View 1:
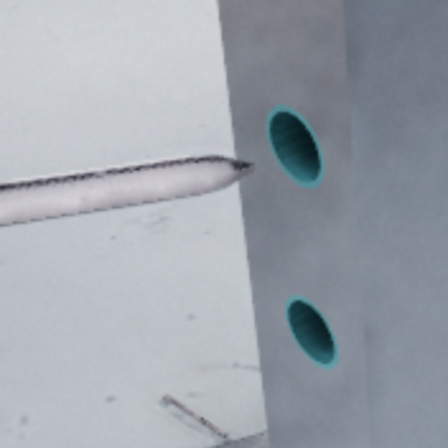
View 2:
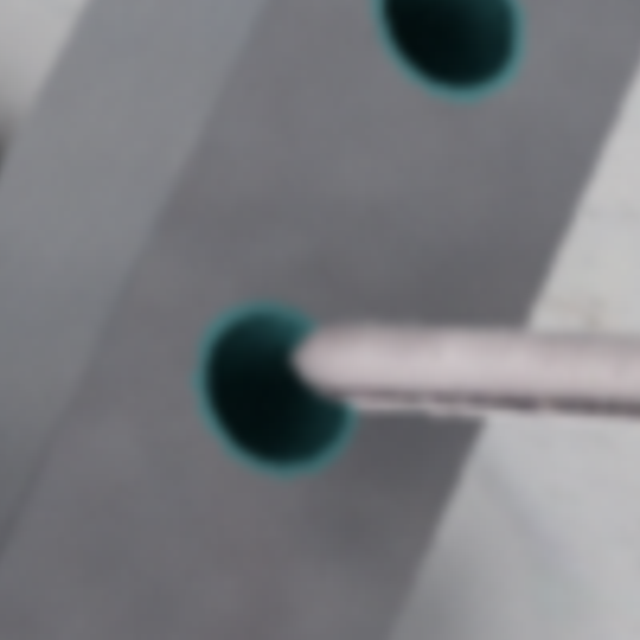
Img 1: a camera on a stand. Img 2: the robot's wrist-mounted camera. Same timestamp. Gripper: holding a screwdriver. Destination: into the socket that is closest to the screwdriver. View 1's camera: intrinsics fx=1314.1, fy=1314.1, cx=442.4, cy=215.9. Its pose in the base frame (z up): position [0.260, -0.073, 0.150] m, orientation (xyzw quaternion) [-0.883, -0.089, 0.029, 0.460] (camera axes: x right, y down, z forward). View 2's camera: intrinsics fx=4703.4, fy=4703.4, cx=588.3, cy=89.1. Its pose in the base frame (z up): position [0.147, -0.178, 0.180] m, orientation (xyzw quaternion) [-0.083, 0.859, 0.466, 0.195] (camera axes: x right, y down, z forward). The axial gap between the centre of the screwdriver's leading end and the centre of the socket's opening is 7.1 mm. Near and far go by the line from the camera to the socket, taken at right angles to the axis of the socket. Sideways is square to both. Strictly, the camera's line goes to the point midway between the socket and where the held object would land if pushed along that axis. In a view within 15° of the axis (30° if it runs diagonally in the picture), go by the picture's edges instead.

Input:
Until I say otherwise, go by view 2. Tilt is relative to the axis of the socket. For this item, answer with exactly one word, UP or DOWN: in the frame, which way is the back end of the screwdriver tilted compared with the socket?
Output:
DOWN
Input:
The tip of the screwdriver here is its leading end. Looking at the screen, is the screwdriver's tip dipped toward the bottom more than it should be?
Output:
No
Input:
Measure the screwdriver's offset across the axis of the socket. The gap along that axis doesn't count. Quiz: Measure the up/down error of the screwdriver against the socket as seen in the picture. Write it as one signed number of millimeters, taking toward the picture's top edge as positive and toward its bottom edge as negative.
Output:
+0.9 mm
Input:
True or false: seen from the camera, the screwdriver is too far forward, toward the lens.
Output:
True
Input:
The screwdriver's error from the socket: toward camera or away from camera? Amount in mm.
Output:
Toward camera, 2.1 mm.
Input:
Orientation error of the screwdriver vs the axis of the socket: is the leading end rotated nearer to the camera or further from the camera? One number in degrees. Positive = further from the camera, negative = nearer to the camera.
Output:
+5.8
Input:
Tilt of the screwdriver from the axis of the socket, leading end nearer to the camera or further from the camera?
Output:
further
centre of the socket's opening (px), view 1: [294, 147]
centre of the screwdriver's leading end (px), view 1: [252, 167]
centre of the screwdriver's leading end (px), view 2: [296, 360]
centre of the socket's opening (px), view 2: [277, 388]
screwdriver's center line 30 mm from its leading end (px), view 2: [579, 382]
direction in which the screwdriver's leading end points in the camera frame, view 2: [-0.50, 0.02, 0.86]
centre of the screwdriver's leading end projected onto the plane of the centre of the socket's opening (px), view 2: [239, 388]
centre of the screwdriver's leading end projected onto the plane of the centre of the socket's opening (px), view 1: [305, 144]
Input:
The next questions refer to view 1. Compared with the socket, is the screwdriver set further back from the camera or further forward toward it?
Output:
Further forward
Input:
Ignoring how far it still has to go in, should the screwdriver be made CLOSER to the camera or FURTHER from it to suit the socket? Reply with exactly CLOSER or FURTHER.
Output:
FURTHER
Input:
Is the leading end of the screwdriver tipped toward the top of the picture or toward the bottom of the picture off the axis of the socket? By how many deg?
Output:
down, 14.3°
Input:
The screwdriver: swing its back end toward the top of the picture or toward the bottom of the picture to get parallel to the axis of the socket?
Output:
down
